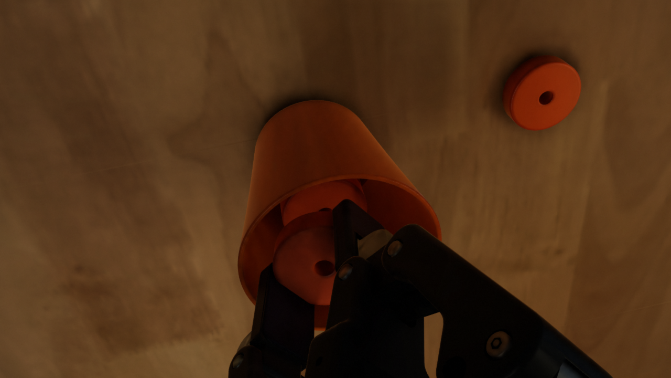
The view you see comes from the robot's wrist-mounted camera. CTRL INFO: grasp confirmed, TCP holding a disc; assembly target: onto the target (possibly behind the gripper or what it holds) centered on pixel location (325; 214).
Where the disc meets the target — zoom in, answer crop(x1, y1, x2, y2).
crop(160, 80, 410, 330)
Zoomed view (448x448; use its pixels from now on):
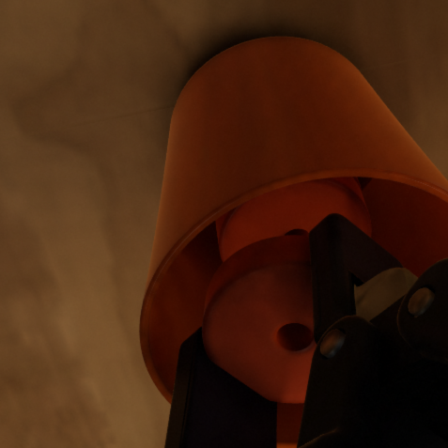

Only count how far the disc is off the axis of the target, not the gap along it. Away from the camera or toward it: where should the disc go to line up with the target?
Away from it

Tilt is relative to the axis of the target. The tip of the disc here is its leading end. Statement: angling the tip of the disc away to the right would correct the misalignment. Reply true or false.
false

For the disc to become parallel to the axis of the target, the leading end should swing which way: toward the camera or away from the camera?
Toward

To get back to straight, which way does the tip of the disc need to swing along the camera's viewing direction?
Toward the camera
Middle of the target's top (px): x=296, y=241
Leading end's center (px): x=294, y=306
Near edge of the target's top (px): x=282, y=179
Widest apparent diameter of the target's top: 156 px
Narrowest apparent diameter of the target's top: 121 px
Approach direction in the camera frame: [-0.17, -0.57, 0.80]
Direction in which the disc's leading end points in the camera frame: [-0.01, -0.52, 0.85]
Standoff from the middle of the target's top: 29.6 mm
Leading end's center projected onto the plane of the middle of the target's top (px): x=274, y=221
